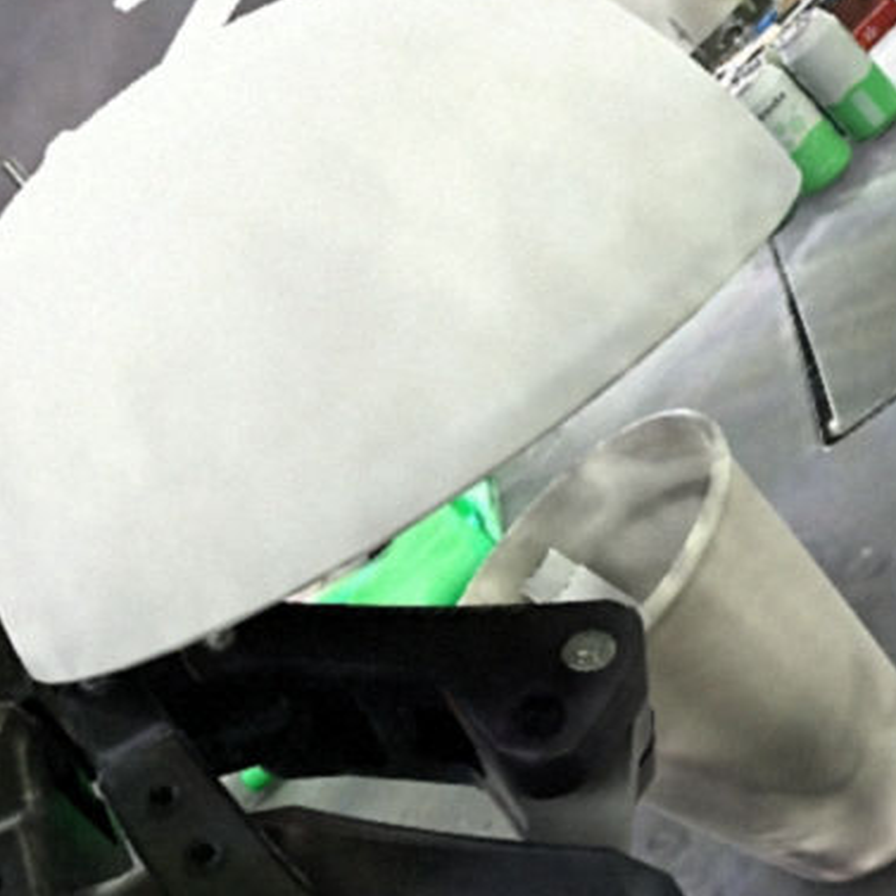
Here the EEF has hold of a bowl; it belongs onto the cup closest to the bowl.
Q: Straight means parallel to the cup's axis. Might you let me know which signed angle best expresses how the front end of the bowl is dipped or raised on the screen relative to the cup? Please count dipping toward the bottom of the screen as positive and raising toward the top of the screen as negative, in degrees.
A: +14°

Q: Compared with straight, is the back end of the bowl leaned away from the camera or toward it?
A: Away from the camera

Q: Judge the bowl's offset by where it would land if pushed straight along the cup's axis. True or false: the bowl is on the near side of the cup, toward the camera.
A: True

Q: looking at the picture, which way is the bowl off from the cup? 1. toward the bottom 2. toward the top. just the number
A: 1

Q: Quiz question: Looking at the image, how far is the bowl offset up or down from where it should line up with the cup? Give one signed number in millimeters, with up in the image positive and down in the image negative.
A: -0.9 mm
